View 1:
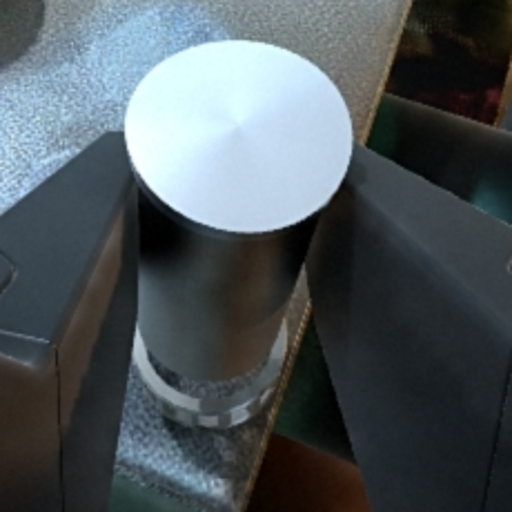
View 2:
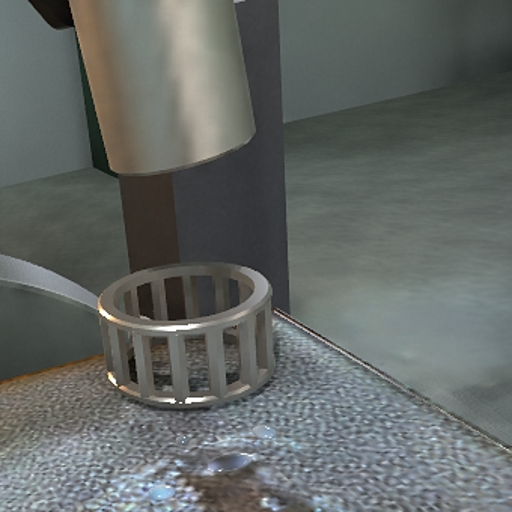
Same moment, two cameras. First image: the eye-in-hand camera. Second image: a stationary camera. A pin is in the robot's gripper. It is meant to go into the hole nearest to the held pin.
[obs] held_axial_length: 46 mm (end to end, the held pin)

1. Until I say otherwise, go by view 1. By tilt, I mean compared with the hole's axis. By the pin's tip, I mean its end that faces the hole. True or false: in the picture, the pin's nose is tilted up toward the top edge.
False
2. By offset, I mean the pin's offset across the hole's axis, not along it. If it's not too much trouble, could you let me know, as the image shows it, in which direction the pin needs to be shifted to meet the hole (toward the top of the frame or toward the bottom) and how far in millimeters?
Toward the top of the frame, 2.6 mm
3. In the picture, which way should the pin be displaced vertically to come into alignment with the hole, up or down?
Up
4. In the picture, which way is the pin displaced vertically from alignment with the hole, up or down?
Down
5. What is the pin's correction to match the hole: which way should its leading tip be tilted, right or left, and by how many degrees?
Right, 4 degrees
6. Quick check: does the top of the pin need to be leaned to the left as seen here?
Yes.
